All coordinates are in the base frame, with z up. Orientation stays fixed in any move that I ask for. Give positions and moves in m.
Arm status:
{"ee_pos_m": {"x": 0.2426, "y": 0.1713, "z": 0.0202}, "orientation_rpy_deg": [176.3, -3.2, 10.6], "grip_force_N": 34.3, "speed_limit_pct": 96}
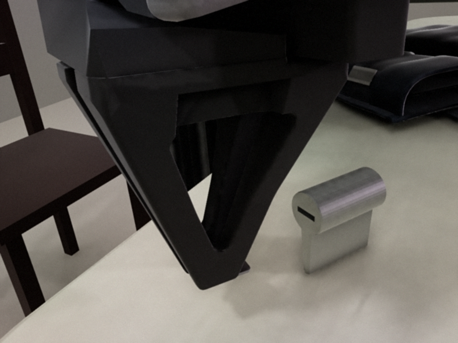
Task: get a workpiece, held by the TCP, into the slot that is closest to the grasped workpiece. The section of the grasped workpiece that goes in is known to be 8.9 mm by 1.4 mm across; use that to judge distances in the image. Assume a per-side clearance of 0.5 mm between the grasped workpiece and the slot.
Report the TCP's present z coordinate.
0.0202 m

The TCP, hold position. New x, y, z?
{"x": 0.2426, "y": 0.1713, "z": 0.0202}
